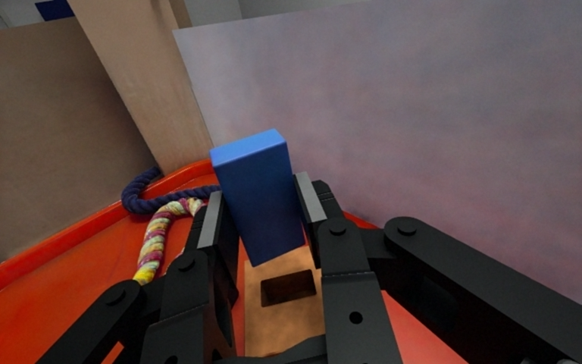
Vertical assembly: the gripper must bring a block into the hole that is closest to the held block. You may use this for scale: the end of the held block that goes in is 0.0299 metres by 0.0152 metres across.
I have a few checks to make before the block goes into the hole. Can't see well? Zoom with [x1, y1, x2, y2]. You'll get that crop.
[180, 110, 430, 360]
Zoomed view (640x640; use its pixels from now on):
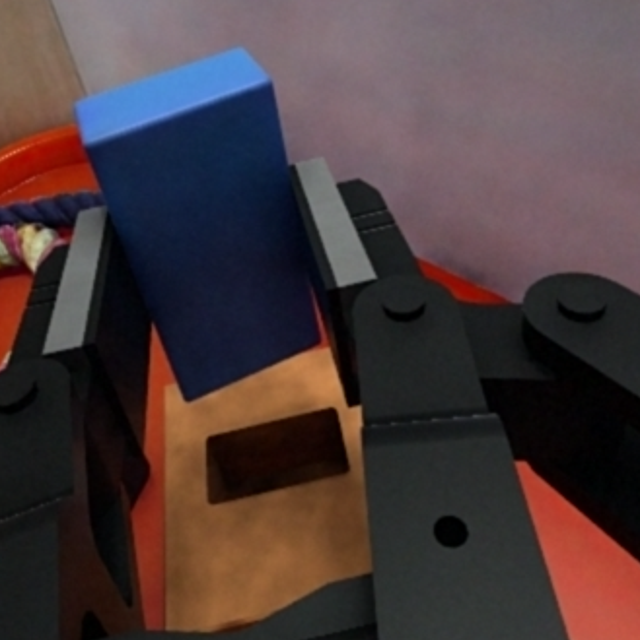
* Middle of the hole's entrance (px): (274,453)
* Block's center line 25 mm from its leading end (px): (217,260)
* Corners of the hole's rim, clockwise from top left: (204,437), (335,406), (352,471), (208,506)
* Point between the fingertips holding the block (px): (218,247)
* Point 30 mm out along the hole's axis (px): (247,368)
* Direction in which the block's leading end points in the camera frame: [0.17, 0.80, 0.57]
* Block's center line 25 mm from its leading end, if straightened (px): (216,260)
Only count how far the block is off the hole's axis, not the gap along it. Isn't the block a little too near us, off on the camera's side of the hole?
No
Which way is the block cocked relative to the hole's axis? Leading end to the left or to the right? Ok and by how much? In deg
0°
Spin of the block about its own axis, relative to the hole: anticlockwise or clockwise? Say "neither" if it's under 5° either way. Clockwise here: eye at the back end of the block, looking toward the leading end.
Anticlockwise
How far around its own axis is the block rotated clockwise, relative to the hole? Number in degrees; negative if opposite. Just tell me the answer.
-14
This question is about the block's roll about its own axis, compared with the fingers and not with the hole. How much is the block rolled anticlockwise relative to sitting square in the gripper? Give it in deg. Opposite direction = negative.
13
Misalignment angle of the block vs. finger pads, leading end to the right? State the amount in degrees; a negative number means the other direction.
1
